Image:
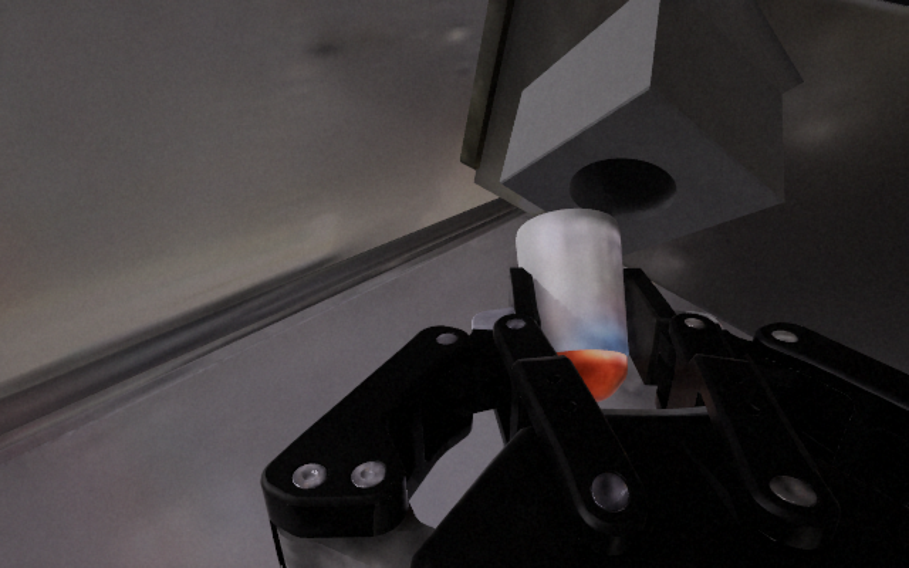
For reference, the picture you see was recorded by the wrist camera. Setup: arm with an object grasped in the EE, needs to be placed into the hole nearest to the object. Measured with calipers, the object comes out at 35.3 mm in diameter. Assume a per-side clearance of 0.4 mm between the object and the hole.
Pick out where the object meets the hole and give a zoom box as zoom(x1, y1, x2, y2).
zoom(410, 70, 780, 440)
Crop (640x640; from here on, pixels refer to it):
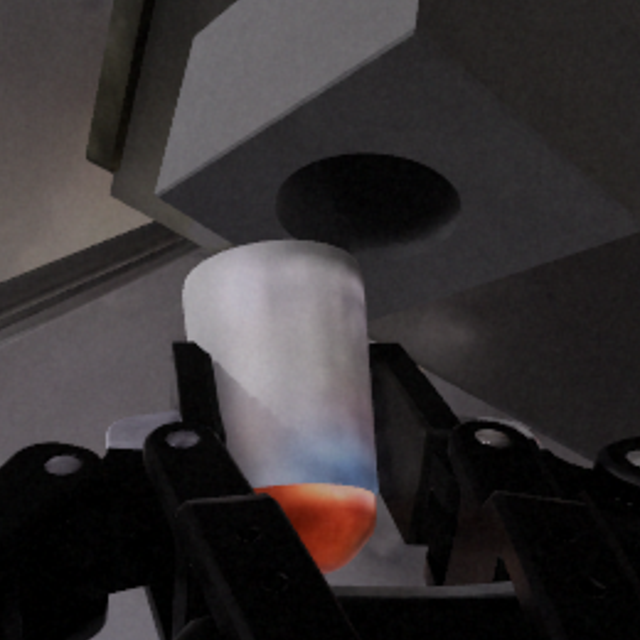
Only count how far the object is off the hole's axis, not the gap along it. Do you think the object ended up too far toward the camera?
No
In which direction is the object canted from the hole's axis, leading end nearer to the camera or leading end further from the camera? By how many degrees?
Nearer, 5.1°
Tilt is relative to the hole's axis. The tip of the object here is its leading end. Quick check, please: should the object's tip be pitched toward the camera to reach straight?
No
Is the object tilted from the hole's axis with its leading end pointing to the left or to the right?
Left
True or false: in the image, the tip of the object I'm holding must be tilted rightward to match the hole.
True
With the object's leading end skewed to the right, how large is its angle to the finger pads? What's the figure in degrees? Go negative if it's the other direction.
-0.5
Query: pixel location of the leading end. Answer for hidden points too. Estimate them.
[270, 281]
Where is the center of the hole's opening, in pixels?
[364, 211]
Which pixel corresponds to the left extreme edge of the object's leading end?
[182, 288]
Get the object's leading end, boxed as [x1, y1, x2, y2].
[182, 237, 360, 317]
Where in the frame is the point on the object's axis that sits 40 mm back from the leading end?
[288, 474]
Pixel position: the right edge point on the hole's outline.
[459, 220]
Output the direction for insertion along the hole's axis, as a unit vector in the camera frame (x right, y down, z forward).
[0.24, -0.89, 0.39]
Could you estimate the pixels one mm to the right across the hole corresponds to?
5.1
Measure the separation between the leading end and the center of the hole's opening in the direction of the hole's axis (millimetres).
18.1 mm
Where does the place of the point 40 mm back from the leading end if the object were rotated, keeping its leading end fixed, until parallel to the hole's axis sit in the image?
[237, 465]
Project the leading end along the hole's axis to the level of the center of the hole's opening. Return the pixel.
[283, 208]
